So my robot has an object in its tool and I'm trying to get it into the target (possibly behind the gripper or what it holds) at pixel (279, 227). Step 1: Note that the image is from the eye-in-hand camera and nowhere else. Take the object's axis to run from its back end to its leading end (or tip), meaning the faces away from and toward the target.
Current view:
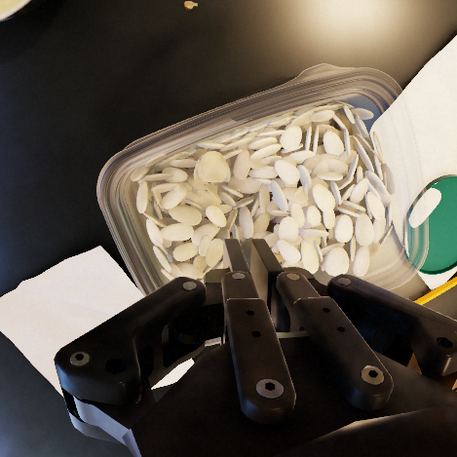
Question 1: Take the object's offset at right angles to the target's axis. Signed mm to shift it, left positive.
-20.3 mm
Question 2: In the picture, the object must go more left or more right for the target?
More right
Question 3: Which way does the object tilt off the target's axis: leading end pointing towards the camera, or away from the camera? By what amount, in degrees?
away, 1 deg
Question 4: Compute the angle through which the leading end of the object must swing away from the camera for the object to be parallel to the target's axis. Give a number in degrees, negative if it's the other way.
-1
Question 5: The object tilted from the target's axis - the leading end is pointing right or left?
left
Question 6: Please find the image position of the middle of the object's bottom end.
(246, 256)
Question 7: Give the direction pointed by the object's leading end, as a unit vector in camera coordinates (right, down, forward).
[-0.09, -0.35, 0.93]
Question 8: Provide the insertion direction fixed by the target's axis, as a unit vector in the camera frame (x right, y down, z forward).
[0.09, -0.42, 0.90]
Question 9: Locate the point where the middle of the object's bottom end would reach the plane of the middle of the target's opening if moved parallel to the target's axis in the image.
(242, 230)
